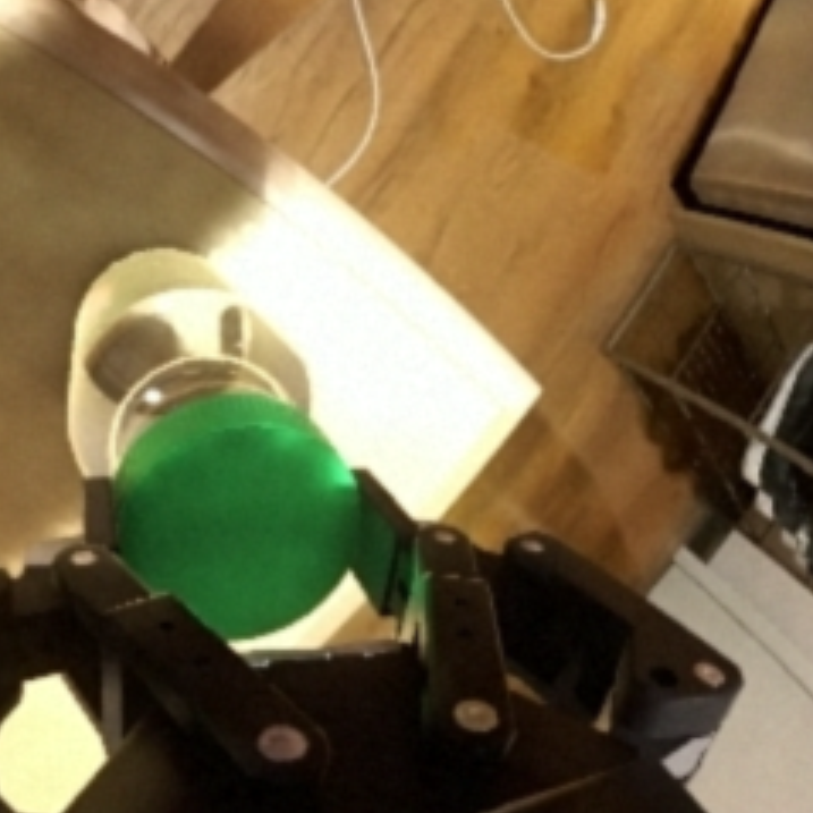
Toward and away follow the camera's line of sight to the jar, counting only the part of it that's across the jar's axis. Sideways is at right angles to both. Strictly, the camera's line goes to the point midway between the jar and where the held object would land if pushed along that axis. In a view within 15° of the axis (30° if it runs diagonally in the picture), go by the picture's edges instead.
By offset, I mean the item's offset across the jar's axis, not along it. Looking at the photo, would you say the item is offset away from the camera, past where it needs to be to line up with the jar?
Yes

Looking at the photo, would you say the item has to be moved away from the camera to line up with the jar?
No

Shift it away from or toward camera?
Toward
